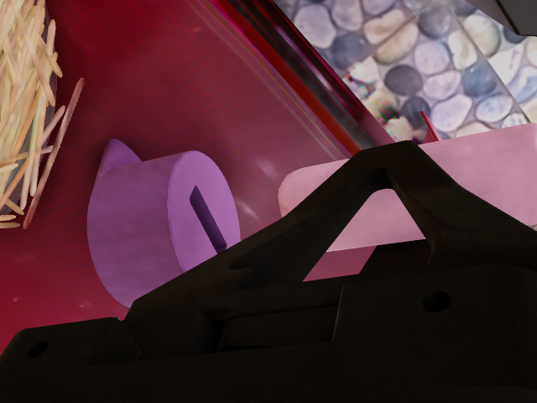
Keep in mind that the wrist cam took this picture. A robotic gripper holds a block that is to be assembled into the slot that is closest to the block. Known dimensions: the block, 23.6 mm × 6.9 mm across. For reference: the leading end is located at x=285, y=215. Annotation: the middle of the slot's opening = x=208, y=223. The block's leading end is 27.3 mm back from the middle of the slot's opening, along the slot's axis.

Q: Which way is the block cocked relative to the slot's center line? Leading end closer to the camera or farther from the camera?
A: Farther

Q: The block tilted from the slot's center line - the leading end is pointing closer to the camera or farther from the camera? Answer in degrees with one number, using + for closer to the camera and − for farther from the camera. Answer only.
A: -5

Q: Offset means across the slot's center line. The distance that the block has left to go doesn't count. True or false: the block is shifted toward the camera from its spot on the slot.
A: True

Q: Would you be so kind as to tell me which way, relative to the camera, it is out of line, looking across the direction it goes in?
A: Toward the camera

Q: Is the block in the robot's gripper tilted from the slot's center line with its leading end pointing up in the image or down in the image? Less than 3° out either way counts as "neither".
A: neither

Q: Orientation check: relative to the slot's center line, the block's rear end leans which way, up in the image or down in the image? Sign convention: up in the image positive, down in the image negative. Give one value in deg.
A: -1

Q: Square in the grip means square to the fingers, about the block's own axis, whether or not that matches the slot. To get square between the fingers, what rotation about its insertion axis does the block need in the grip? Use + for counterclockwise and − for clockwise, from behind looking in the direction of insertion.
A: 7°

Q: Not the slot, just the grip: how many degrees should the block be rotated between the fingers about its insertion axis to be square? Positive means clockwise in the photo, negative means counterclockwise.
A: -7°

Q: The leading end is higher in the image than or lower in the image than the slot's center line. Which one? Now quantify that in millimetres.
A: Lower, 1.7 mm

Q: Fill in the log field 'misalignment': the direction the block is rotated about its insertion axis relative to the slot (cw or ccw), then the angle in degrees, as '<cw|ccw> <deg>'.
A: cw 7

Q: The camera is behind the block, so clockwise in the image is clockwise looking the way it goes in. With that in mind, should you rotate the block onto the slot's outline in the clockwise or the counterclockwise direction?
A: Rotate it in the counterclockwise direction.

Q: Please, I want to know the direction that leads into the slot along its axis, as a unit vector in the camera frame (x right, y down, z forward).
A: [-0.92, 0.17, 0.36]

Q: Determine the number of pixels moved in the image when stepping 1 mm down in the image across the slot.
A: 3.3

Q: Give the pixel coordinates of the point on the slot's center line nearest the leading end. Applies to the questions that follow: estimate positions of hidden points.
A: x=293, y=208

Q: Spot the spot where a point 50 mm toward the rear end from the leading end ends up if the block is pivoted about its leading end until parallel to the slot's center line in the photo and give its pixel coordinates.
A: x=474, y=182

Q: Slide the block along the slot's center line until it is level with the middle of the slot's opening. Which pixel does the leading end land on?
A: x=198, y=231
